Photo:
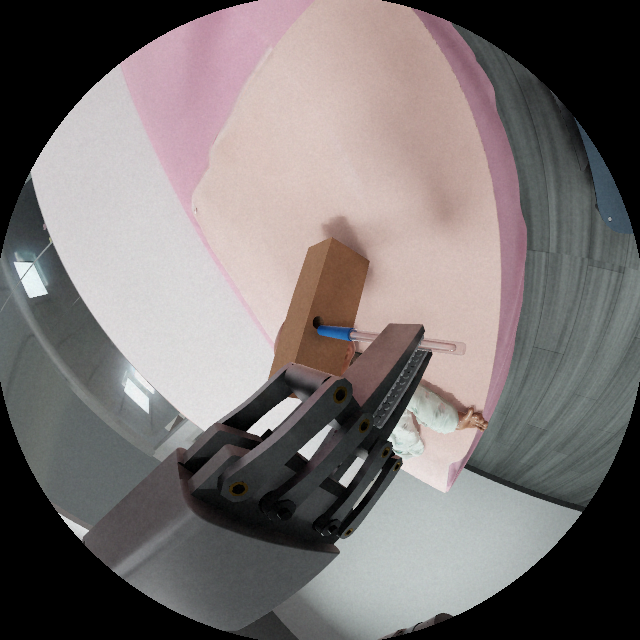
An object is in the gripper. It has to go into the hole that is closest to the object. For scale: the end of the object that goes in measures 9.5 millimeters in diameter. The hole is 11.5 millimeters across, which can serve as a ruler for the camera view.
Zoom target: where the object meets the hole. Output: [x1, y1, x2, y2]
[250, 280, 350, 380]
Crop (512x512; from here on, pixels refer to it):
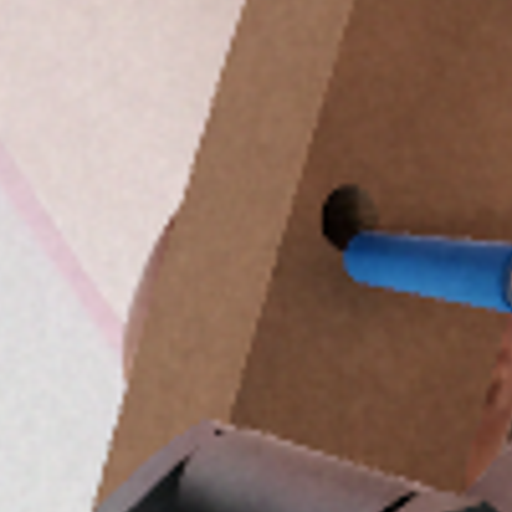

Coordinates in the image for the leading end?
(363, 256)

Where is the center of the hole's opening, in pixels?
(349, 218)

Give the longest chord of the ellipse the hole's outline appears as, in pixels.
67 px

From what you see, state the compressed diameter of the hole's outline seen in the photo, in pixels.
57 px

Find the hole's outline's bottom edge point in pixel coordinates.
(345, 251)

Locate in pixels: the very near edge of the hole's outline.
(320, 214)

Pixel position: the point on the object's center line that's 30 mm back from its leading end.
(475, 272)

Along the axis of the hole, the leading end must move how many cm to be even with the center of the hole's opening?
0.21 cm

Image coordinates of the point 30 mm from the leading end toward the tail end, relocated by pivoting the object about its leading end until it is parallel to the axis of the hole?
(470, 272)

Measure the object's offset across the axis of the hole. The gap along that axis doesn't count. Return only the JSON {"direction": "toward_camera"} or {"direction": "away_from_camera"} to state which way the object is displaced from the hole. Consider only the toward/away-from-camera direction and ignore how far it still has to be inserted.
{"direction": "away_from_camera"}

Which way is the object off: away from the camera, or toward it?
away
